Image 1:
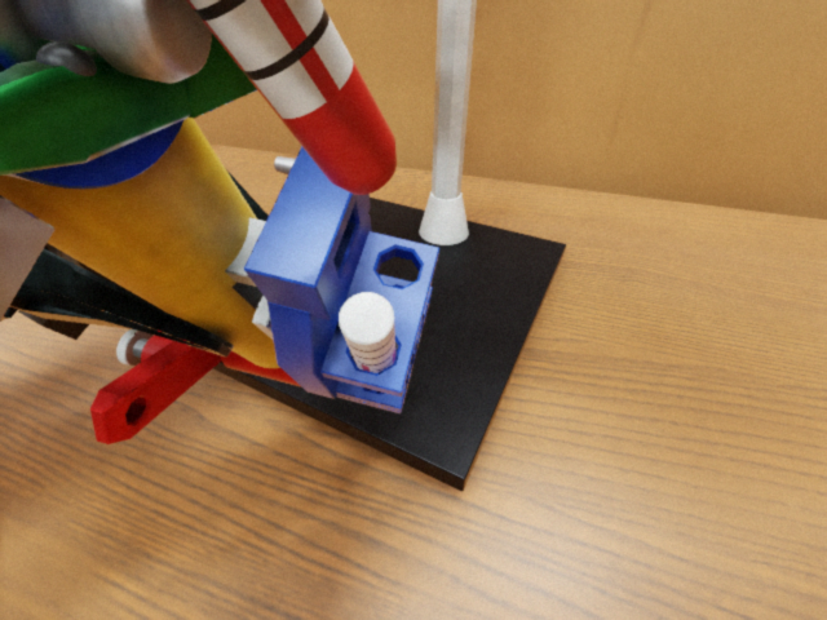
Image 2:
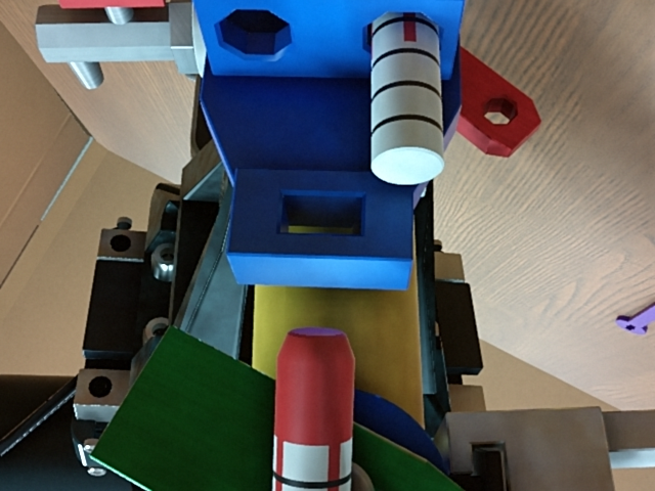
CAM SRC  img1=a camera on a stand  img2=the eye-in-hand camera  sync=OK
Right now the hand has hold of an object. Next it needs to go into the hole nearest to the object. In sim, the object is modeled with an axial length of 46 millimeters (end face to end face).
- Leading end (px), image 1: [372, 174]
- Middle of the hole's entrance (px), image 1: [398, 266]
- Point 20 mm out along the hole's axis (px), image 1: [397, 214]
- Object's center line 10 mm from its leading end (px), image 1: [324, 102]
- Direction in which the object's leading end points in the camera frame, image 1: [0.40, 0.45, 0.80]
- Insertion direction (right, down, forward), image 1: [-0.03, 0.37, 0.93]
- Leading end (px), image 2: [316, 331]
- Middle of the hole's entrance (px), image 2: [255, 35]
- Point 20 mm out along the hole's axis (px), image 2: [244, 163]
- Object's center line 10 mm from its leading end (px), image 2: [313, 417]
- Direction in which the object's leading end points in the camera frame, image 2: [0.03, -1.00, -0.04]
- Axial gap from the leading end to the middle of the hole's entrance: 41.8 mm
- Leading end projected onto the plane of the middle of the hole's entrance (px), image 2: [328, 37]
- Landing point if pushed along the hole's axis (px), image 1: [385, 305]
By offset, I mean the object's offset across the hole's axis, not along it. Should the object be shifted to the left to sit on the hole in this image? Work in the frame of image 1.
No
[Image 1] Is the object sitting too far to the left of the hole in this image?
Yes
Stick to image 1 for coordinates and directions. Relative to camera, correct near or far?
Far
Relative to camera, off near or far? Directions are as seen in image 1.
Near
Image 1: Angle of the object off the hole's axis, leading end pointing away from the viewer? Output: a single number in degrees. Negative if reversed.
-10
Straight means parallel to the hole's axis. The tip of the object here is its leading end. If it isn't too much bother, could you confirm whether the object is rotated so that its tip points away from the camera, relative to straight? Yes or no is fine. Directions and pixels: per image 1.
No
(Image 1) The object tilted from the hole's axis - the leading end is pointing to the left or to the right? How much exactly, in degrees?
24° right
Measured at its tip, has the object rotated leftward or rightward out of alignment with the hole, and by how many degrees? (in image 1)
Rightward, 24°
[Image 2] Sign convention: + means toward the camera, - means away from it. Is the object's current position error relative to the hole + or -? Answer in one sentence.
The error is +.
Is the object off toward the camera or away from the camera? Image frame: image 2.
toward the camera
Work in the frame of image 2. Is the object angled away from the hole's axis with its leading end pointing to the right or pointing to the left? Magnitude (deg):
2° left
